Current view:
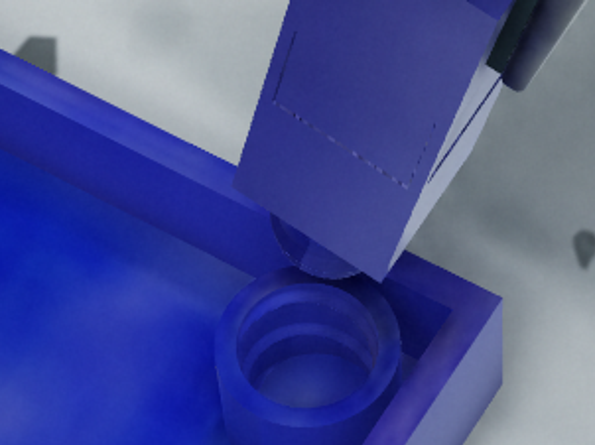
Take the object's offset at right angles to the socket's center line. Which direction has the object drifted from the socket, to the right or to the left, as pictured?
It has drifted to the right.
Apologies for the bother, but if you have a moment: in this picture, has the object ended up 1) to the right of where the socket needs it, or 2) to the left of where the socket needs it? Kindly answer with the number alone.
1
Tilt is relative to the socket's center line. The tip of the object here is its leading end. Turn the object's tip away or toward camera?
toward
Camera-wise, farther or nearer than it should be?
Farther
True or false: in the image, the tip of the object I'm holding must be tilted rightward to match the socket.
True
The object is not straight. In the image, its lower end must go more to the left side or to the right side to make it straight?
right
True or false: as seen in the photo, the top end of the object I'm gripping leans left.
False
